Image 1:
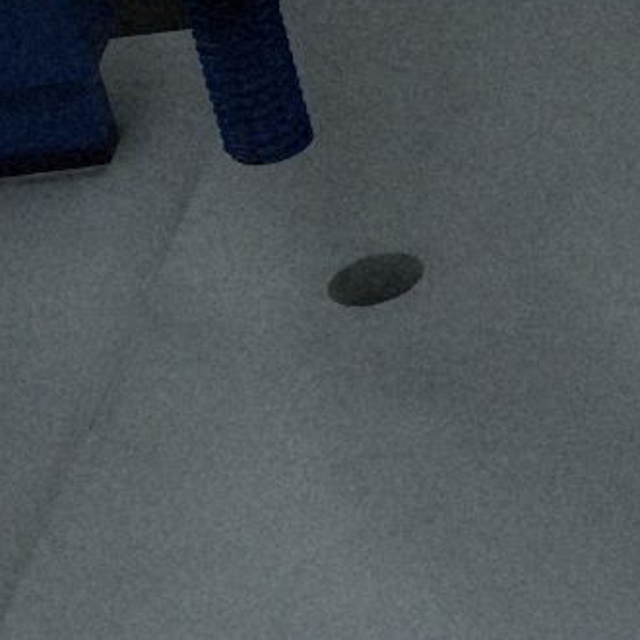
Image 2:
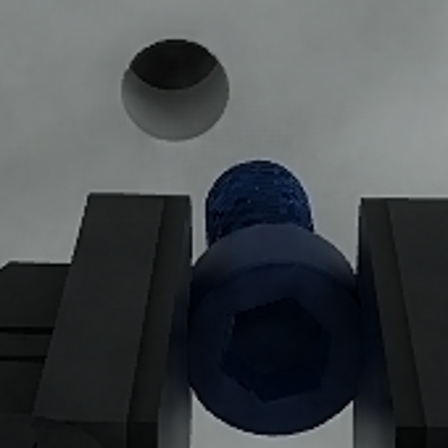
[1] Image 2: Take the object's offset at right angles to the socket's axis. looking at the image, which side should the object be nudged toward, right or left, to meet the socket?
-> left
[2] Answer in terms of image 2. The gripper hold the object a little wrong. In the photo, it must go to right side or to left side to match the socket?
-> Left side
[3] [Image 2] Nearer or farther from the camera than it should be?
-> farther
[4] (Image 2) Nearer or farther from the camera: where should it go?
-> nearer
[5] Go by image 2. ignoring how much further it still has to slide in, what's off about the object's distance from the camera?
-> it's too far
